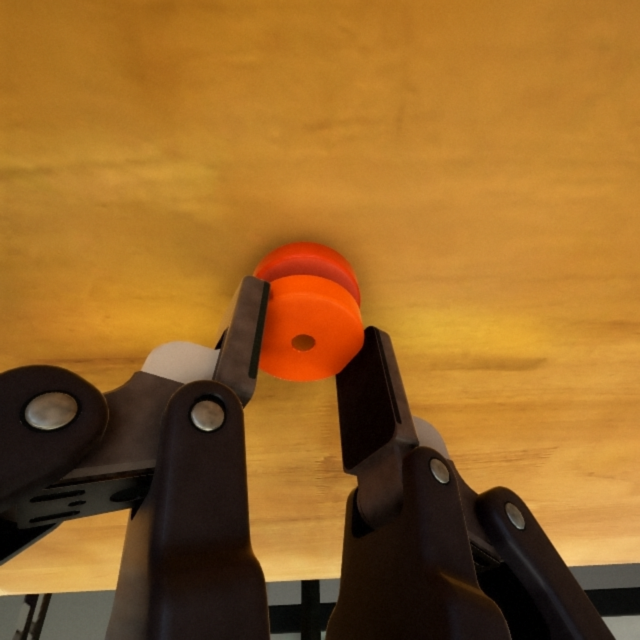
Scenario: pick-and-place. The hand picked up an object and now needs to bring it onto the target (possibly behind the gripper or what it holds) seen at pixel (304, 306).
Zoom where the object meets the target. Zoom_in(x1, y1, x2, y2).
zoom_in(190, 200, 410, 420)
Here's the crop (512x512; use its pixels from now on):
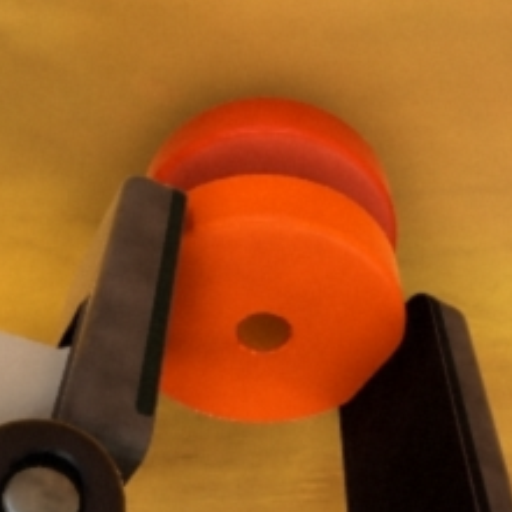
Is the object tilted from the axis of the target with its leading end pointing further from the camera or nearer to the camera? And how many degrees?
3° nearer
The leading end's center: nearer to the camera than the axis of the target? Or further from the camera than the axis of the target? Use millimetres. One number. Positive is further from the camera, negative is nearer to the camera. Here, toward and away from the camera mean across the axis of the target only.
3.2
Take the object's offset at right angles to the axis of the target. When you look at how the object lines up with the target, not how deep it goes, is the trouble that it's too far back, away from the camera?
Yes
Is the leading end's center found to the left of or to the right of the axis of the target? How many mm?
0.4 mm left
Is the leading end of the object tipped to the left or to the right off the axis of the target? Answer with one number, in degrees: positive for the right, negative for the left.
0
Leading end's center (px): (263, 284)
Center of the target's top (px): (267, 247)
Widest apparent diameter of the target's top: 264 px
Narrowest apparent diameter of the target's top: 217 px
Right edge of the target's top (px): (398, 249)
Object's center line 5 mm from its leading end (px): (263, 309)
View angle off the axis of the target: 35°
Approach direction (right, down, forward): [-0.03, -0.61, 0.79]
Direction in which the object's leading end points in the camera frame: [-0.03, -0.65, 0.76]
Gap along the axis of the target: 4.3 mm
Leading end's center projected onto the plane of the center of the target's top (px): (263, 265)
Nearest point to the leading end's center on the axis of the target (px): (267, 266)
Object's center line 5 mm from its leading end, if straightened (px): (263, 308)
